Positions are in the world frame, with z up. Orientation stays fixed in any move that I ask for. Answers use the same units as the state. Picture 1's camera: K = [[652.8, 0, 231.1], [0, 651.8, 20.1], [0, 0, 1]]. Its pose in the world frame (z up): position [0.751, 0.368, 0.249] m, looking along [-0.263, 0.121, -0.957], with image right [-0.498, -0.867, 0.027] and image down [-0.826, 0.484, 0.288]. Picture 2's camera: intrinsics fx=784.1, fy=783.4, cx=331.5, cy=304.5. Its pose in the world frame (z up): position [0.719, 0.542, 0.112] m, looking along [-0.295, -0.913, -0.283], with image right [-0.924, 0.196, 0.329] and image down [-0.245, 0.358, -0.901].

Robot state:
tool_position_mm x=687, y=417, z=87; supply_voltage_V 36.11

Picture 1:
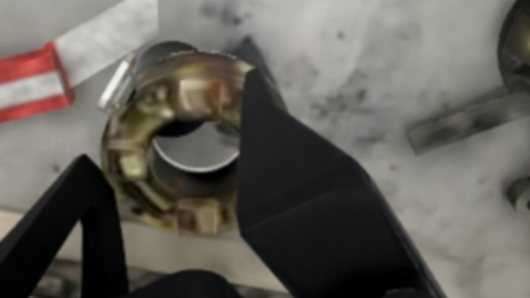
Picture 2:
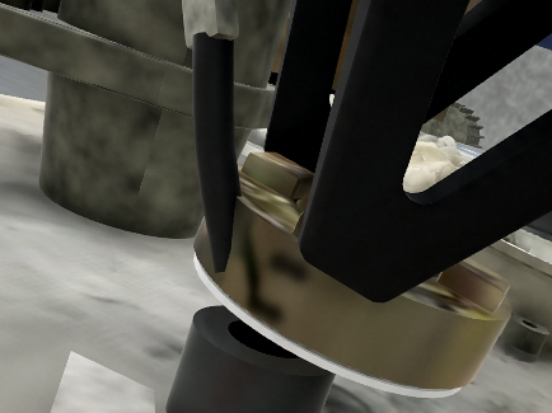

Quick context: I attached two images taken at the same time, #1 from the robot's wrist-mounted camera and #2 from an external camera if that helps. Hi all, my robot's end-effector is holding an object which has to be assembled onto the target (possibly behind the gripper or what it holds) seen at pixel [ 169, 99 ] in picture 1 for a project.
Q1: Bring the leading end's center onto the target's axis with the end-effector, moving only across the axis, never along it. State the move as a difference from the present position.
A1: x=11, y=4, z=0
